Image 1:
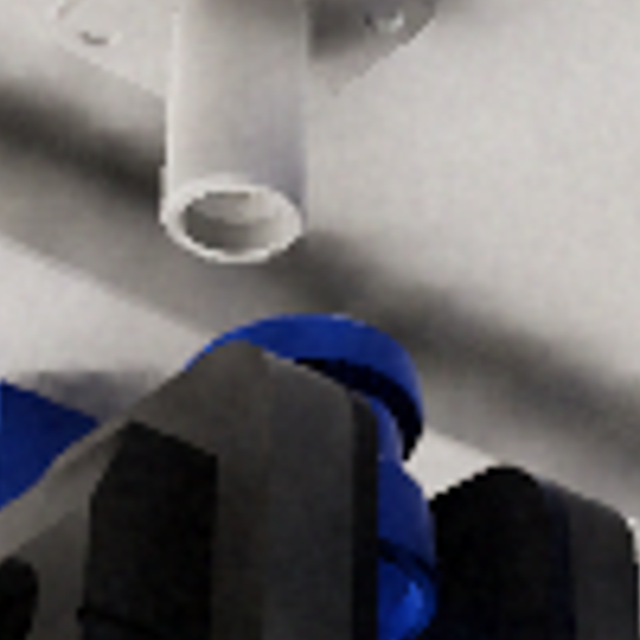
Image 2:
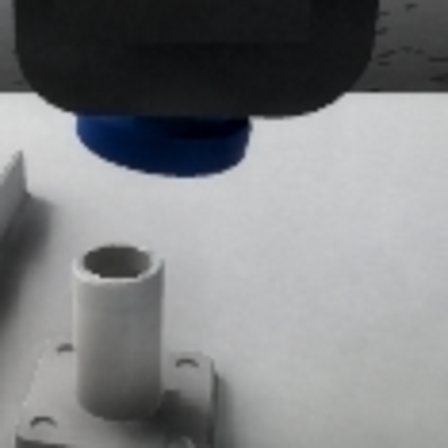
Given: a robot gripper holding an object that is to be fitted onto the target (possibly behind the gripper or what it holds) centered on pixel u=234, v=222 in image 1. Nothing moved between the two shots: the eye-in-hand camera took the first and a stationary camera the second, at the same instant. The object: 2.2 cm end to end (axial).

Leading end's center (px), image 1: (295, 390)
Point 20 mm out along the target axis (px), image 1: (223, 524)
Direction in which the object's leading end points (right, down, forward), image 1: [-0.08, -0.82, 0.57]
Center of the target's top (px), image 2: (116, 261)
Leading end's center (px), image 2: (157, 143)
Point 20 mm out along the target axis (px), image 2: (114, 49)
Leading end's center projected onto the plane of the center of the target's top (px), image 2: (156, 274)
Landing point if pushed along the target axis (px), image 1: (298, 206)
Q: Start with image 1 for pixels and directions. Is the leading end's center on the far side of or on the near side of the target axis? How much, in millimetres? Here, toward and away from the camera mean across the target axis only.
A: 2 mm to the near side
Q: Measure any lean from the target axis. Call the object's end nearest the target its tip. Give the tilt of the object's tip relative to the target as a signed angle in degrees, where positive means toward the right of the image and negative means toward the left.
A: -6°
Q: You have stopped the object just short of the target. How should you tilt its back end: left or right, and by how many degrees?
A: Left, 6°
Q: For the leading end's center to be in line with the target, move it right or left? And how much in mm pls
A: 4 mm left
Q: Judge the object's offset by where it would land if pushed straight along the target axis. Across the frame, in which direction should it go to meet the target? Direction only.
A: left
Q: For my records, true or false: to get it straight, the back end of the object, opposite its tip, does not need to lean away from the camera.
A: False
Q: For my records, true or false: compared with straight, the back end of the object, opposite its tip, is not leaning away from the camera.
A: True
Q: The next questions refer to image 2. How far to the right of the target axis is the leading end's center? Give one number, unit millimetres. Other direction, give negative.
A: 3
